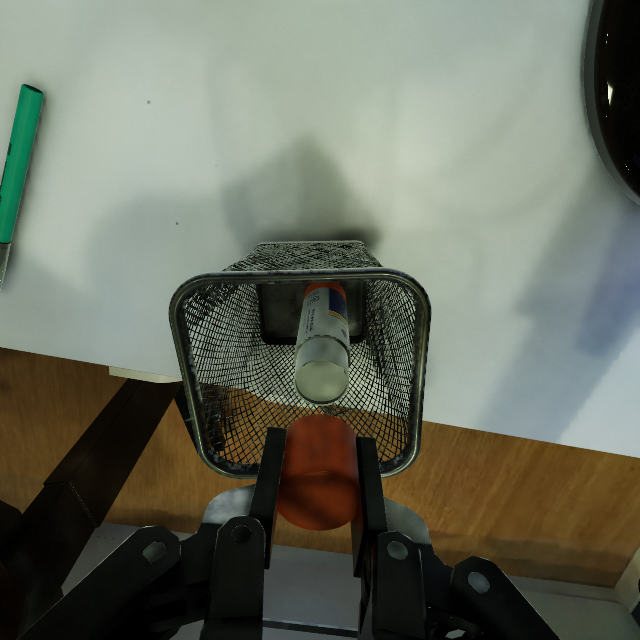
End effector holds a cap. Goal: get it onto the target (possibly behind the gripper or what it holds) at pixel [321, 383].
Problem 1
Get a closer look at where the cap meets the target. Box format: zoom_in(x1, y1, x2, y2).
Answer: zoom_in(220, 280, 470, 530)
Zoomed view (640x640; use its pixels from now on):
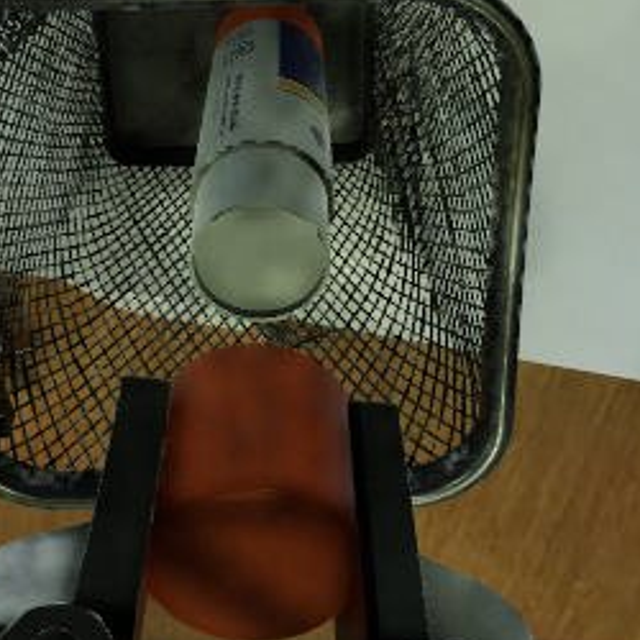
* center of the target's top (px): [259, 264]
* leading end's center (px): [255, 420]
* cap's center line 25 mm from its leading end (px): [251, 568]
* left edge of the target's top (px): [187, 260]
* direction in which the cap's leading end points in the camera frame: [0.02, -0.42, 0.91]
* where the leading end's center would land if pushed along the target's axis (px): [260, 289]
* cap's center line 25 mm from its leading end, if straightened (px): [250, 568]

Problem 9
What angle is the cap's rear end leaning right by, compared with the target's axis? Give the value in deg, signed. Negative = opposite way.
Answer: 0

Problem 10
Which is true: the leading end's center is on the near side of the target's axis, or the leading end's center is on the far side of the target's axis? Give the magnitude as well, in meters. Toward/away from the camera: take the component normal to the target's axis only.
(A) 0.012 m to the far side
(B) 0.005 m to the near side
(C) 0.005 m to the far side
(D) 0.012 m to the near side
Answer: C

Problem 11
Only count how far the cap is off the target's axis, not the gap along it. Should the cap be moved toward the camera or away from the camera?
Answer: toward the camera
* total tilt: 0 deg
